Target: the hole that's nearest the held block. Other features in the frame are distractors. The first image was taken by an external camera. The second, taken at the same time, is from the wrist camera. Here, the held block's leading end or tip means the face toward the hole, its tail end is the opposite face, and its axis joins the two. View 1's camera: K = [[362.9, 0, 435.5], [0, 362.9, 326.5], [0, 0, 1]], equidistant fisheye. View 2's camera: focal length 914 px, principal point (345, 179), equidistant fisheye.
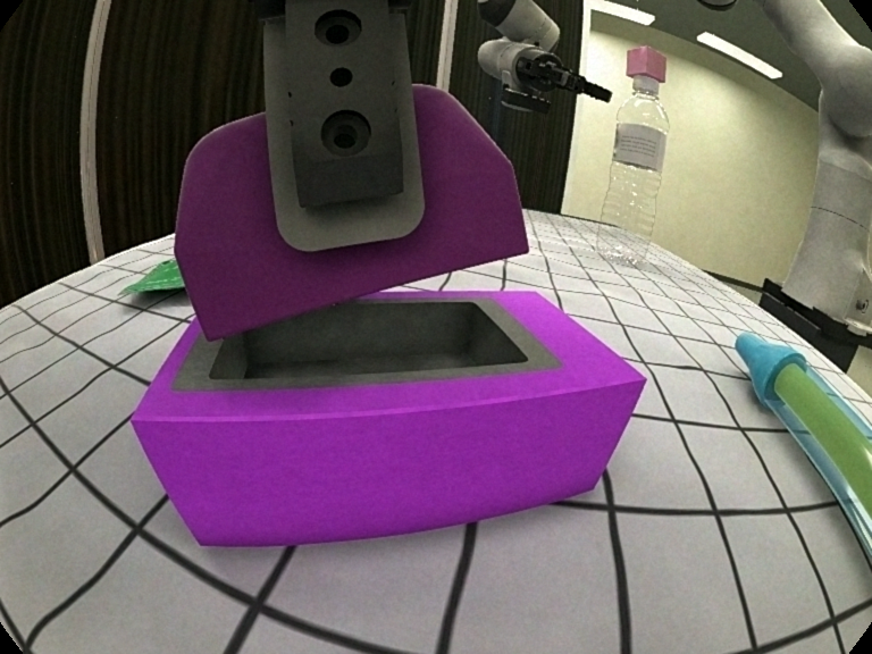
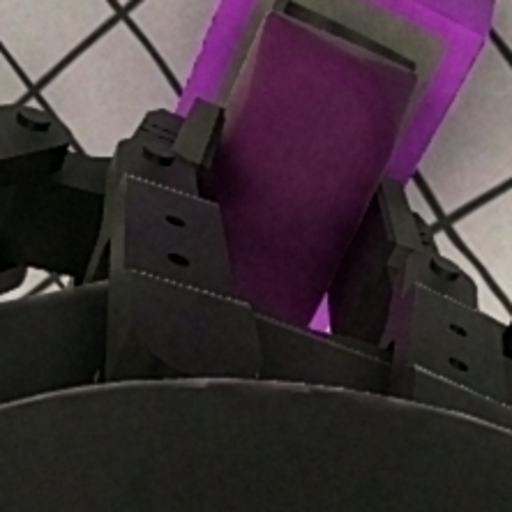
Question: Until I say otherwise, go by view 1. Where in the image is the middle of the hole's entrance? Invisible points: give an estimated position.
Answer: (367, 332)
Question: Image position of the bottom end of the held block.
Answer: (363, 281)
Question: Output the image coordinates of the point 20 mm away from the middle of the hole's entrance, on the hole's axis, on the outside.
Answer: (369, 243)
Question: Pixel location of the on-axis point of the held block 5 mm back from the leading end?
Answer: (357, 258)
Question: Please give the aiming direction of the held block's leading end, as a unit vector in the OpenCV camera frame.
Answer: [0.21, 0.92, 0.32]
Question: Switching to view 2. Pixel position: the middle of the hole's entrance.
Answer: (288, 156)
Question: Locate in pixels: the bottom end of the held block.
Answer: (277, 174)
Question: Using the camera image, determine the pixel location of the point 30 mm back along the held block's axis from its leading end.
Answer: (280, 216)
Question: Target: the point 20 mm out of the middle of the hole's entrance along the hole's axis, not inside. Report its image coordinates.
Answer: (264, 193)
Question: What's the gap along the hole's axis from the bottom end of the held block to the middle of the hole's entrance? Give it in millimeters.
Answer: 11.9 mm
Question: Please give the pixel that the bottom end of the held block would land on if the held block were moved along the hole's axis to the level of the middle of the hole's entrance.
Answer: (291, 153)
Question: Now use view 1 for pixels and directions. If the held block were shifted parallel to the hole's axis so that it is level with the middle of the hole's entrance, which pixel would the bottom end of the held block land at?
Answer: (363, 332)
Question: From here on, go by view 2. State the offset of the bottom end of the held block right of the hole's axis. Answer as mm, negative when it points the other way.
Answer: 0.5
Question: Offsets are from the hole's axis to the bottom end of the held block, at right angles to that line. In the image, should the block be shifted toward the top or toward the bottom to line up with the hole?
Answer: Toward the bottom
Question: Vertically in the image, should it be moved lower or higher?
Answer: Lower
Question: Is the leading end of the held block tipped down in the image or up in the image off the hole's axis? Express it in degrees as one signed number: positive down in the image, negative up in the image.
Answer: 9
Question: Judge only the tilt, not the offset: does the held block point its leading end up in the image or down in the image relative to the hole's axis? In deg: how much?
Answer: down, 9°
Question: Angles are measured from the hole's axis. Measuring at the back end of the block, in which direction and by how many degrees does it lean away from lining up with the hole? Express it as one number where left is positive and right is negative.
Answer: -16°
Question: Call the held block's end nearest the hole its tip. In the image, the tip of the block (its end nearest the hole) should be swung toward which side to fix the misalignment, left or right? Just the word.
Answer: right
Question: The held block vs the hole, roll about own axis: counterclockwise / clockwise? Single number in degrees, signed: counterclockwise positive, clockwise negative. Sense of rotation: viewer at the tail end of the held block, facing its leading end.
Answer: 1
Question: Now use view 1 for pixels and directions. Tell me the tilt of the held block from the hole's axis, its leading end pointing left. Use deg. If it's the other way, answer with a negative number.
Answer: -16
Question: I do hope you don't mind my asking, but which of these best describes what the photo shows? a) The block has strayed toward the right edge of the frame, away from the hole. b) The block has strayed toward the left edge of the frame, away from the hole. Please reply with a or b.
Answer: b
